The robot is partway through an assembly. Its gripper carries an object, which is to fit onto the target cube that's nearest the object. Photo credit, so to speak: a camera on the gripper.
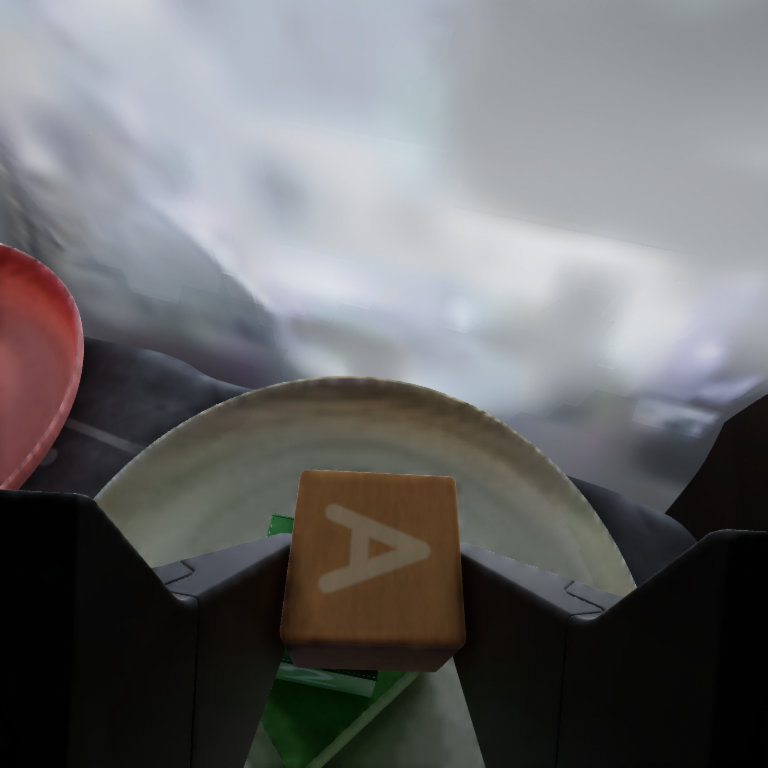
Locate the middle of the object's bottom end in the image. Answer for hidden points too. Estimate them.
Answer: (368, 594)

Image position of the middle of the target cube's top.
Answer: (320, 590)

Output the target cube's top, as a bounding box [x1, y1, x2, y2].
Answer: [229, 513, 398, 681]

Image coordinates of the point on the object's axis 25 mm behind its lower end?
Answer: (375, 556)

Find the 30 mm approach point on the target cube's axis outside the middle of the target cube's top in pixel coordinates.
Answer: (314, 540)

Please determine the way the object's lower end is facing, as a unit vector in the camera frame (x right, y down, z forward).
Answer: [-0.07, 0.59, 0.81]

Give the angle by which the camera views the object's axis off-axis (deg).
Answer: 15°

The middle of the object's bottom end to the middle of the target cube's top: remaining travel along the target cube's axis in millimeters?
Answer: 5 mm

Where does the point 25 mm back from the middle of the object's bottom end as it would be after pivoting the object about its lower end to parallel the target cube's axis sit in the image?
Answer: (374, 553)

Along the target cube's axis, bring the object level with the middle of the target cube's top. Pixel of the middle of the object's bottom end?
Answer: (368, 600)

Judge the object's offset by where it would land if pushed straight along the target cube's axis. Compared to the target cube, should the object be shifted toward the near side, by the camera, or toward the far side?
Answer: Toward the far side, 2 mm.

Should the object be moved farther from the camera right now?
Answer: Yes

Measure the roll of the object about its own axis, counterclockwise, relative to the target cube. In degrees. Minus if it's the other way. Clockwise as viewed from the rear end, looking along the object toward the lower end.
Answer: +8

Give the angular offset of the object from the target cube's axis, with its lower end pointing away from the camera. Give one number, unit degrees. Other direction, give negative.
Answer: +1

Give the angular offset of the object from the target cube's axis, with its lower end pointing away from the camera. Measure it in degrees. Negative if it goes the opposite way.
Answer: +1

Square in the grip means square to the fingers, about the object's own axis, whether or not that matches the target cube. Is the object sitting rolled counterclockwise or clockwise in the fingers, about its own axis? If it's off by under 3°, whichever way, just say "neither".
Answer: neither

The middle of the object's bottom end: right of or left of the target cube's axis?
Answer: right

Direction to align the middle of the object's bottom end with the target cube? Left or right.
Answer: left

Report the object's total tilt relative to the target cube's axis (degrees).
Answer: 1°
